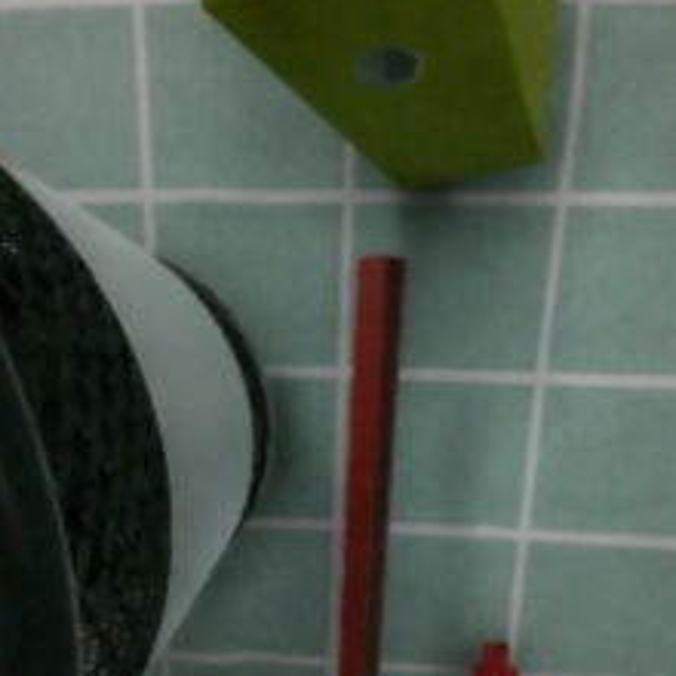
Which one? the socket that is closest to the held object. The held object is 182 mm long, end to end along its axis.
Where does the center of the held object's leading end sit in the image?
[381, 261]
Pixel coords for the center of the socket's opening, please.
[389, 68]
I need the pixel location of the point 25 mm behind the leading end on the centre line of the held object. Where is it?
[371, 428]
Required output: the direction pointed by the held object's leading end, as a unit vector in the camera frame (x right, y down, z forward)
[0.04, -0.98, -0.17]
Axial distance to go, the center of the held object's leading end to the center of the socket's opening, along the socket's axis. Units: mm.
24.5 mm
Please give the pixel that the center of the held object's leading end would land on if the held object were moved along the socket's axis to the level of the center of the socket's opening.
[390, 75]
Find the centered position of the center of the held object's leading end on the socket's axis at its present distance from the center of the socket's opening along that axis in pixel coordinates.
[379, 259]
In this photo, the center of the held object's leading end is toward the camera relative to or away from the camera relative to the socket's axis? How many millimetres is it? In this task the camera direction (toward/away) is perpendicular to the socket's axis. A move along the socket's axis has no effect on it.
Away, 1.6 mm
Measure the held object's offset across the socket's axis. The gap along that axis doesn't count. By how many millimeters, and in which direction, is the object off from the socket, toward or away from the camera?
1.6 mm away from the camera
